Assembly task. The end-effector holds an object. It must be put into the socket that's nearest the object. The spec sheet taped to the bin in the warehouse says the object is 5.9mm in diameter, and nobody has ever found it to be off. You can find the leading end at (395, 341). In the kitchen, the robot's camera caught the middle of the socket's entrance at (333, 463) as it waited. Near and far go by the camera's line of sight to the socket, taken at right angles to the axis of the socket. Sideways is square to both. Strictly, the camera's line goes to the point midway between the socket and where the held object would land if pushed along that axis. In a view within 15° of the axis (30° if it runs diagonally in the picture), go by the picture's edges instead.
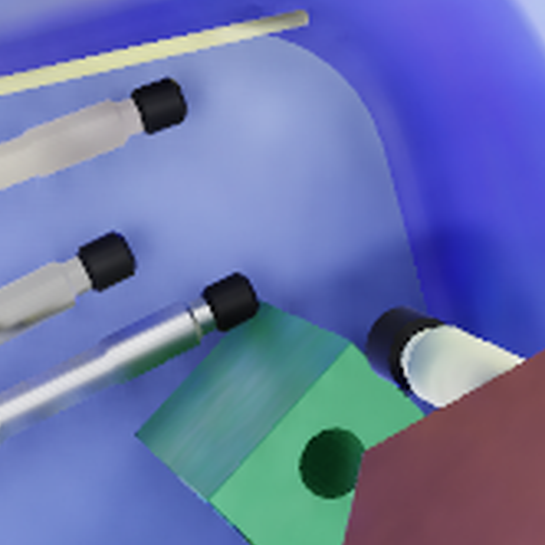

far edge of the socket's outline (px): (362, 479)
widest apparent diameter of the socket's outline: 73 px
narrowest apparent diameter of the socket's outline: 66 px
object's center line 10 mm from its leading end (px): (452, 369)
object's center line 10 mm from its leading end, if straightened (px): (431, 356)

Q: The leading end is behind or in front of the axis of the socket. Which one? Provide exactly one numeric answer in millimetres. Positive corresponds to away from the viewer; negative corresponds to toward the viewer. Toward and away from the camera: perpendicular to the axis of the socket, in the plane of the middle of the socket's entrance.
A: -17.2

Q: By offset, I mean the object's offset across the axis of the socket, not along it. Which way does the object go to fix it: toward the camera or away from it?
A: Away from the camera, 17.2 mm.

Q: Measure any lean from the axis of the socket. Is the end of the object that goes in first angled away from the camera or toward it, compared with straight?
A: toward
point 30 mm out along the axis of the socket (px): (415, 518)
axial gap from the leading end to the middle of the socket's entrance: 54.6 mm

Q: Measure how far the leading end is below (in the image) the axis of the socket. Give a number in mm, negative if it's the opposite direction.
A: -11.7

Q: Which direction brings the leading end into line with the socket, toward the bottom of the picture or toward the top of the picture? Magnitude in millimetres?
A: down, 11.7 mm
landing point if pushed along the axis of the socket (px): (249, 279)
